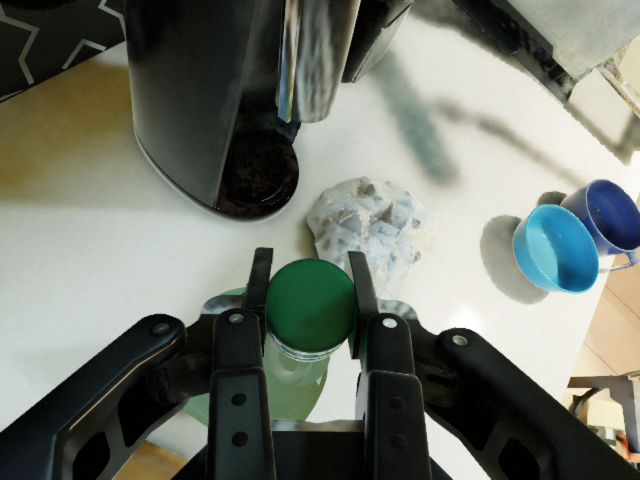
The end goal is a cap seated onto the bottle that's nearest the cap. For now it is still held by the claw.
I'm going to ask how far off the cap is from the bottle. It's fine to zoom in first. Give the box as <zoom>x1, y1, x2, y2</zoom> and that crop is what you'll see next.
<zoom>150, 220, 390, 460</zoom>
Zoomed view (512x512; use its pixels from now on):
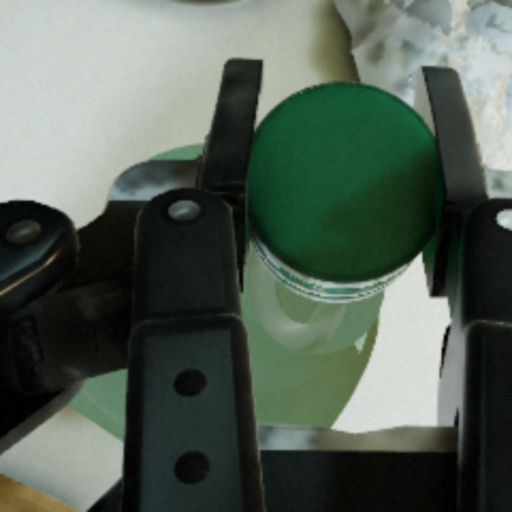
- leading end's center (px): (336, 211)
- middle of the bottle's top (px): (318, 277)
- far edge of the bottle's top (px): (381, 251)
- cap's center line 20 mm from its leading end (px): (344, 181)
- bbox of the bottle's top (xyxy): [247, 205, 384, 354]
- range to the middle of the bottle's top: 15.5 cm
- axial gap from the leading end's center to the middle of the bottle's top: 4 mm
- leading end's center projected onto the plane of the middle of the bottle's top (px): (328, 214)
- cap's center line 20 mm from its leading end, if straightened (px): (377, 190)

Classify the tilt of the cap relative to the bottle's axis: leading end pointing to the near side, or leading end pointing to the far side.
far side

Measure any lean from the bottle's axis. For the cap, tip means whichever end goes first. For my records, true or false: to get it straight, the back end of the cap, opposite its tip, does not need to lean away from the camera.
False

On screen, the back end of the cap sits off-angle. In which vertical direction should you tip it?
Down

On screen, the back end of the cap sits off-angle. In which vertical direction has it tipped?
Up

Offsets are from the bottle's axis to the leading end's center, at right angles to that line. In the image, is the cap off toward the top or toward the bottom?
Top

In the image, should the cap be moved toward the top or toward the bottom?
Bottom

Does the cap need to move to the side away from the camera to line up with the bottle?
No

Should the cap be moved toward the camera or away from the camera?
toward the camera
